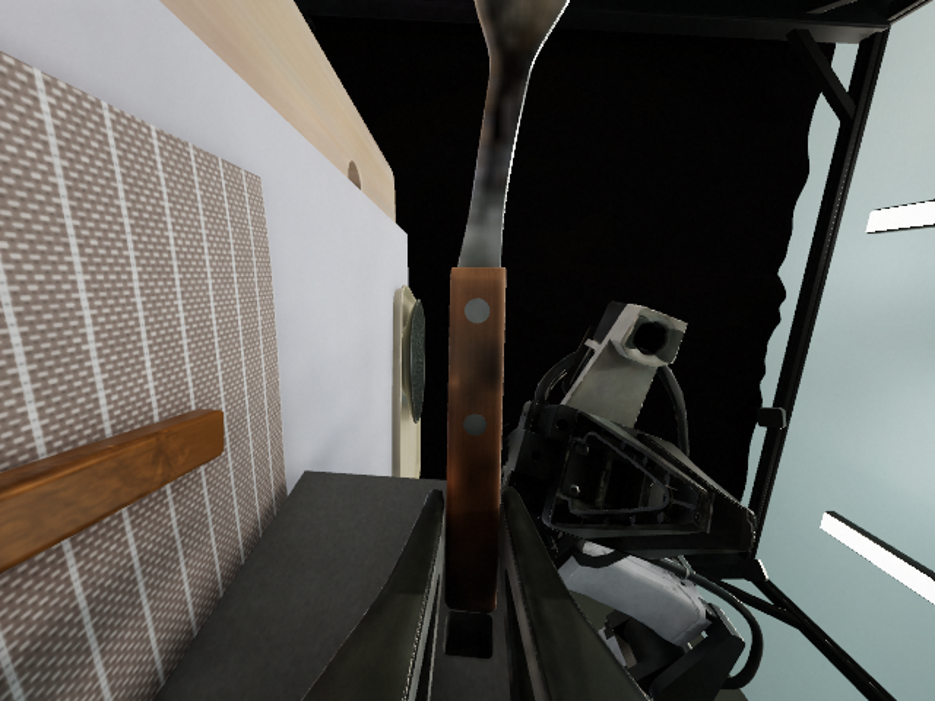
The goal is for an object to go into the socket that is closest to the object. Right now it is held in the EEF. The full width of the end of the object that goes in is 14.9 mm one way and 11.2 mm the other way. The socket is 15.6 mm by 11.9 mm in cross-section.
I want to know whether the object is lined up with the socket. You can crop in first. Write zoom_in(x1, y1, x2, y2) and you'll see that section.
zoom_in(360, 431, 630, 701)
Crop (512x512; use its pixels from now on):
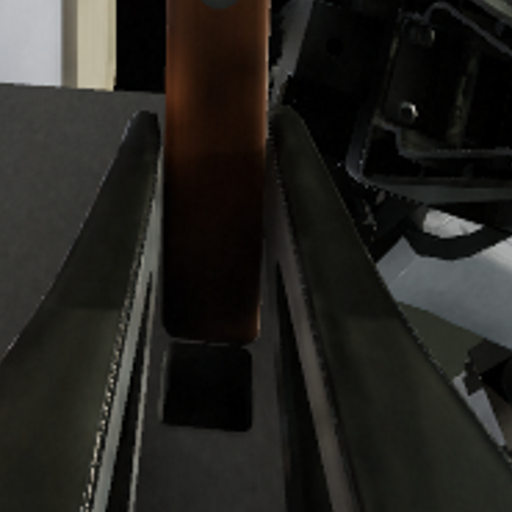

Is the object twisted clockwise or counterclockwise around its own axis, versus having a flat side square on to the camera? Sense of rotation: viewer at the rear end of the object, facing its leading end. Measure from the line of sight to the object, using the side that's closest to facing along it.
clockwise

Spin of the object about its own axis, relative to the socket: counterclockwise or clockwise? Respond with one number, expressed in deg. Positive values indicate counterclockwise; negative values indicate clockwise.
-3

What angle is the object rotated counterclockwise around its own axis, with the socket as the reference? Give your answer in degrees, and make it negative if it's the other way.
-3

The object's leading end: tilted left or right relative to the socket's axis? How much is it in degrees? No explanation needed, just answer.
right, 1°

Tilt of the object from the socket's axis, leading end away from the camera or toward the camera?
toward

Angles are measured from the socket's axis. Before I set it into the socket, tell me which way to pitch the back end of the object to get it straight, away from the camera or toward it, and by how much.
Toward the camera by 12°

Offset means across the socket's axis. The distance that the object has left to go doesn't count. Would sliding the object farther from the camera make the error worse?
Yes

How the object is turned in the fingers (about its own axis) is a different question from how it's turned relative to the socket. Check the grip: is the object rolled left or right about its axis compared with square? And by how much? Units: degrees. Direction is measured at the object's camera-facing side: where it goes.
left, 5°
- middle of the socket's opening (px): (206, 384)
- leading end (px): (211, 315)
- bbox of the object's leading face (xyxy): [162, 281, 256, 354]
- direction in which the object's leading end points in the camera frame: [-0.03, 0.97, 0.25]
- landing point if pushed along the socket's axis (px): (207, 379)
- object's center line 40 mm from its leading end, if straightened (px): (222, 139)
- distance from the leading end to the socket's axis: 0.7 mm
